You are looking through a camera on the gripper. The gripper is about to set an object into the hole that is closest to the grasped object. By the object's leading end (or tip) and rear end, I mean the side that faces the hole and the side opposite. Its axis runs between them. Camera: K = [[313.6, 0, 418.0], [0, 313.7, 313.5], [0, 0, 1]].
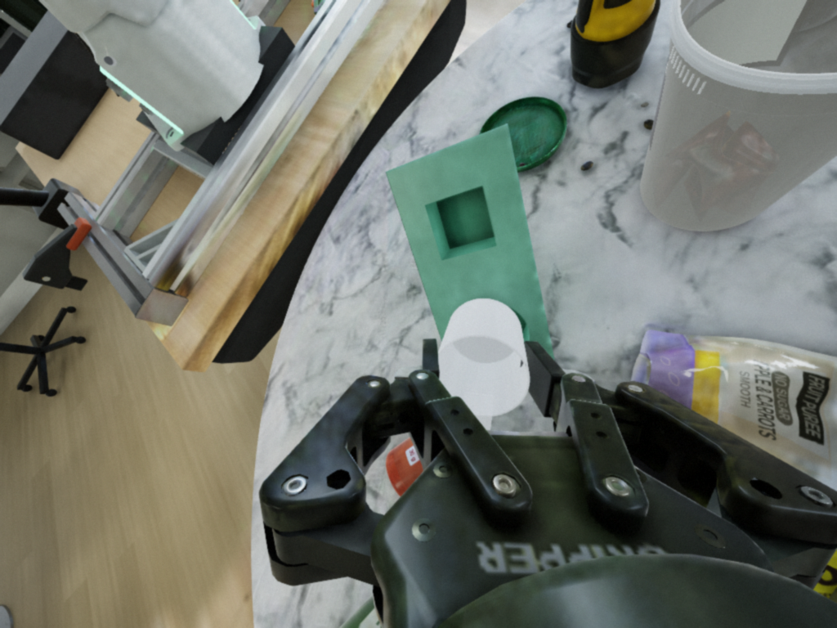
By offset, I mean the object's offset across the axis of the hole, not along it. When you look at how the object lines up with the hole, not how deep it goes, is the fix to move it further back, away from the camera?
Yes
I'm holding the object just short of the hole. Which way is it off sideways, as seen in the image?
Left.
